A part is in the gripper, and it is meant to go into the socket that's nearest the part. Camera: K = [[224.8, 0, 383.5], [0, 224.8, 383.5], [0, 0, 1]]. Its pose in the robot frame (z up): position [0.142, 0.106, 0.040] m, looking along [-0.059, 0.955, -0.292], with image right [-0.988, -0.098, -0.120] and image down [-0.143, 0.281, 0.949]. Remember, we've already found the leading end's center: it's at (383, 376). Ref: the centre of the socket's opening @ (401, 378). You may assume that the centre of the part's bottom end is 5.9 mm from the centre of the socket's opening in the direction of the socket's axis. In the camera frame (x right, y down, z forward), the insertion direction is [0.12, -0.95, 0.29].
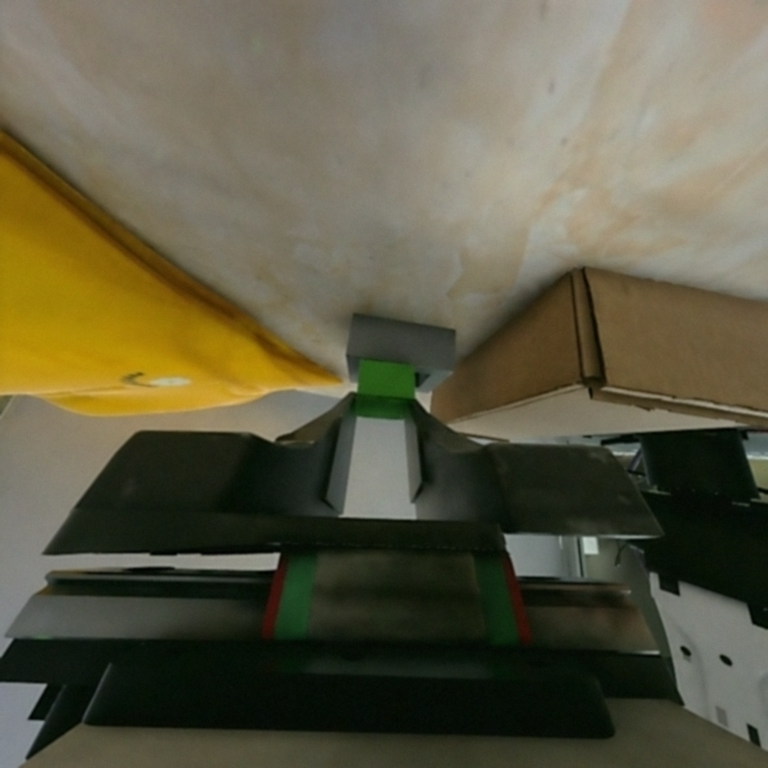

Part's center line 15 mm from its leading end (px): (382, 397)
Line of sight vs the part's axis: 57 deg
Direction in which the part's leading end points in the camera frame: [0.02, -0.86, 0.52]
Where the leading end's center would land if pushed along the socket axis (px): (384, 368)
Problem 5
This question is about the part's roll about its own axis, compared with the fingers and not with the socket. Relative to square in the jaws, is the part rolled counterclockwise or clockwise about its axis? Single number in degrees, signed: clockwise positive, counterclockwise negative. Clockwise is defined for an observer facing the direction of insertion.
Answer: 9
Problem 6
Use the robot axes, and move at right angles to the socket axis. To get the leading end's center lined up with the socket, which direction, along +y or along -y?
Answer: +y
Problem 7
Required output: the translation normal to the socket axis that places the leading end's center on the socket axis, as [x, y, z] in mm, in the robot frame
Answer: [-13.8, 15.5, 0.0]
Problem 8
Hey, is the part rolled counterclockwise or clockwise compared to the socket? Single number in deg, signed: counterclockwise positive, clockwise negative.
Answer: -2
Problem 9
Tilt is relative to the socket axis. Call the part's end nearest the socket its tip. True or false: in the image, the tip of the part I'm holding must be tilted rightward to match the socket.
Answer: True
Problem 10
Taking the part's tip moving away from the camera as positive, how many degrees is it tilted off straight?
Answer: 14°
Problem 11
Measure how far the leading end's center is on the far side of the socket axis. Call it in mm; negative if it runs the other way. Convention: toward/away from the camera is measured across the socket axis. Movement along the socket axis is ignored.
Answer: -16.8
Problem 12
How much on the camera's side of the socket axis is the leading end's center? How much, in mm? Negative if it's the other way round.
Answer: 16.8
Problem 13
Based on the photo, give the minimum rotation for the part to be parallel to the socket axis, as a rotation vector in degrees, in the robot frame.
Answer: [-15, 4, 0]
